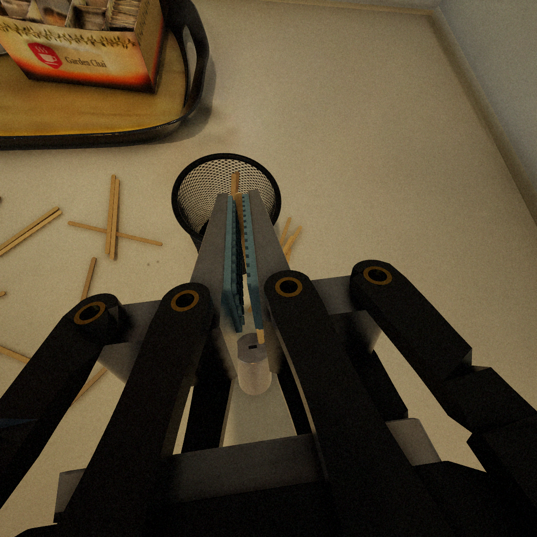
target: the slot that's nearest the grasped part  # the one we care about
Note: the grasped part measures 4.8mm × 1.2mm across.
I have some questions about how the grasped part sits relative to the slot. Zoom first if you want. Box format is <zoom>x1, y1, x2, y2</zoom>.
<zoom>200, 290, 300, 390</zoom>
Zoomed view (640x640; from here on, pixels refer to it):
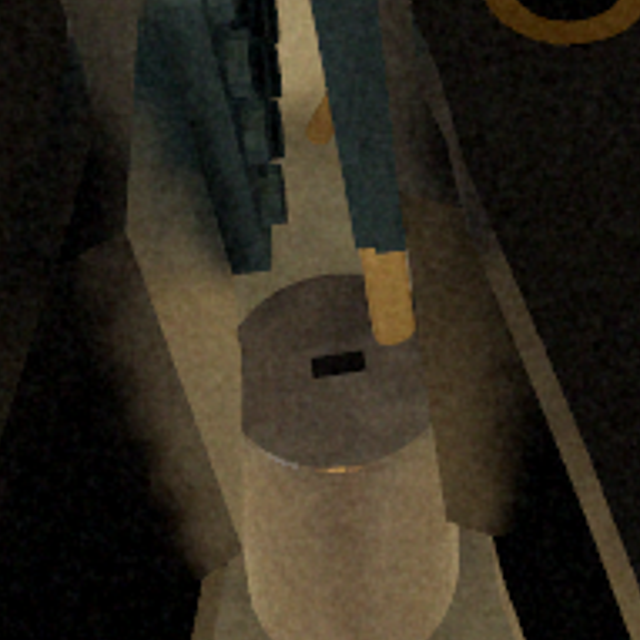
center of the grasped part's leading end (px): (395, 340)
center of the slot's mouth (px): (338, 364)
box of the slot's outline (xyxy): [310, 349, 366, 378]
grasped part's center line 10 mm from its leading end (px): (386, 283)
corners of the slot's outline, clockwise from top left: (310, 358), (363, 349), (366, 370), (312, 378)
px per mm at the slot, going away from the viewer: 6.7
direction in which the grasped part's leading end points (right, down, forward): [0.08, 0.82, 0.56]
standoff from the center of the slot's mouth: 12.5 mm
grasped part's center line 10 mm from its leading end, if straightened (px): (393, 281)
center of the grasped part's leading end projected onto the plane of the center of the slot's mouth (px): (398, 408)

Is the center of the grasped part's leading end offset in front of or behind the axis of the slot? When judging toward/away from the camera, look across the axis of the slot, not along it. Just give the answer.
in front

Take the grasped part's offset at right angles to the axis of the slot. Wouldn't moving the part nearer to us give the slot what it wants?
No

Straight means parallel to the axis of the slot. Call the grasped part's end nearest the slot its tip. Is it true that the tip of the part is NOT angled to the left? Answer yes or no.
yes
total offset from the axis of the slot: 9.9 mm
